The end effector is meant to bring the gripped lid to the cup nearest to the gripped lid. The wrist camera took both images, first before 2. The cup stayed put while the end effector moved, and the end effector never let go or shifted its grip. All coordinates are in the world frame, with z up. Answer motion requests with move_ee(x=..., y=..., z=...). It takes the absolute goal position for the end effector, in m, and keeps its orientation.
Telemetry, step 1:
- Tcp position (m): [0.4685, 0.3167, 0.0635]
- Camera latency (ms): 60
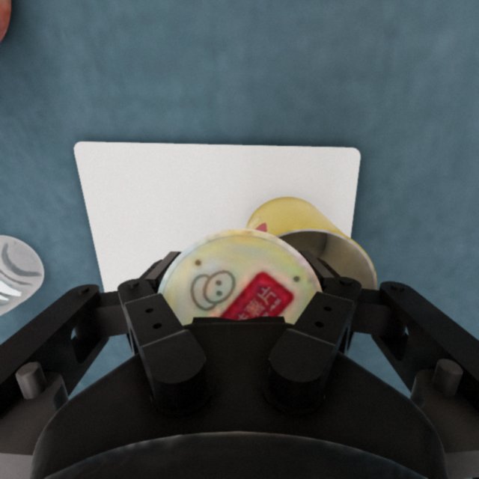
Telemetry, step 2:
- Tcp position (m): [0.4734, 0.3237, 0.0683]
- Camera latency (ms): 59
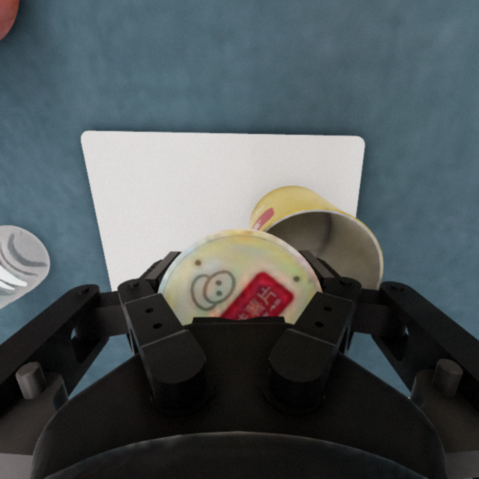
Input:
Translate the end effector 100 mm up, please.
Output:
move_ee(x=0.4734, y=0.3237, z=0.1683)

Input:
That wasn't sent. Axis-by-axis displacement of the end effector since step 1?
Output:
[0.0049, 0.0070, 0.0048]
